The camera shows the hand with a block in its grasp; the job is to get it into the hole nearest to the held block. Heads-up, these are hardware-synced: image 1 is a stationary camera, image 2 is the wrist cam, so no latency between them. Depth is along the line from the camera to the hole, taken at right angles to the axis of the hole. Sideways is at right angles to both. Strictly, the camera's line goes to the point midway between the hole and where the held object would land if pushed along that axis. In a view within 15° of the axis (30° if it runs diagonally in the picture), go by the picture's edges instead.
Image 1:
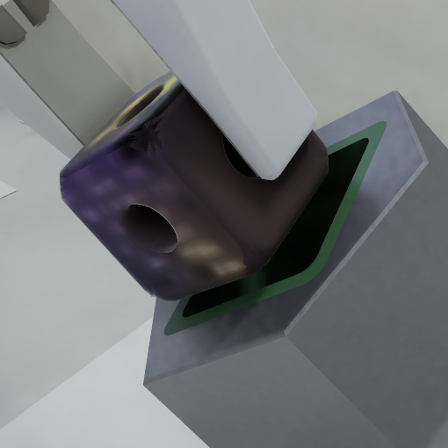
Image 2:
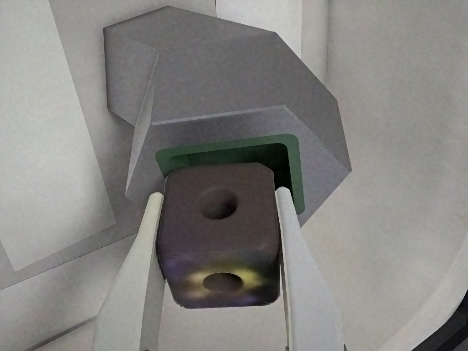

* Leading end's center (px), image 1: (251, 235)
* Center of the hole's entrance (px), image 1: (276, 226)
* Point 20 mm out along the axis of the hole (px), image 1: (209, 156)
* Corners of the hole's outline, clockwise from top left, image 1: (249, 193), (372, 133), (311, 268), (177, 321)
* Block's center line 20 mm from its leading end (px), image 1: (186, 161)
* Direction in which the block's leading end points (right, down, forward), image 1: [0.62, 0.76, 0.21]
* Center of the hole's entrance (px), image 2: (235, 185)
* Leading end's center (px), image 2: (223, 194)
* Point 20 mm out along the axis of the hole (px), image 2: (236, 235)
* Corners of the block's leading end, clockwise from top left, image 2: (166, 164), (271, 158), (273, 221), (182, 226)
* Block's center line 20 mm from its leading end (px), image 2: (223, 243)
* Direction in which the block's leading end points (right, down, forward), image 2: [-0.01, -0.74, 0.67]
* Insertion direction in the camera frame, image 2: [-0.02, -0.79, 0.62]
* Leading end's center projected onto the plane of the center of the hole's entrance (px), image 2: (223, 190)
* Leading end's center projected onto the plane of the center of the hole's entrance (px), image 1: (256, 241)
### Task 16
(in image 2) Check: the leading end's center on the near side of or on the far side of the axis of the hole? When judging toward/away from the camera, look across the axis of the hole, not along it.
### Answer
Far side
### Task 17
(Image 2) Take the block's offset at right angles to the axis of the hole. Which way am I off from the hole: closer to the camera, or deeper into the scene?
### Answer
Deeper into the scene.
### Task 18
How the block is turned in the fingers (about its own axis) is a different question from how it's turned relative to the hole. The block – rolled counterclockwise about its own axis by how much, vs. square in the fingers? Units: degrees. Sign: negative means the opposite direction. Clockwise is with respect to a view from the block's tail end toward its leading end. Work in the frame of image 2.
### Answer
0.8
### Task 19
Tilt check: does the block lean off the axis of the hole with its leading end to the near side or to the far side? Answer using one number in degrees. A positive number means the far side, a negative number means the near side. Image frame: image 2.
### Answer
3.9
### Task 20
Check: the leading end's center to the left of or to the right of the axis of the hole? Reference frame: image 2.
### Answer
Left
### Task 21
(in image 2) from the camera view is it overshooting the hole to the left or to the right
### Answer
to the left
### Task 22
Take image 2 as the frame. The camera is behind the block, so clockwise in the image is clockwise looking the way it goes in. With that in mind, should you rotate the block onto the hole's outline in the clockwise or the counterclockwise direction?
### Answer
Rotate it in the counterclockwise direction.
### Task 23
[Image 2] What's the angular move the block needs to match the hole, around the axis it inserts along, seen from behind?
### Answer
4.9 degrees counterclockwise
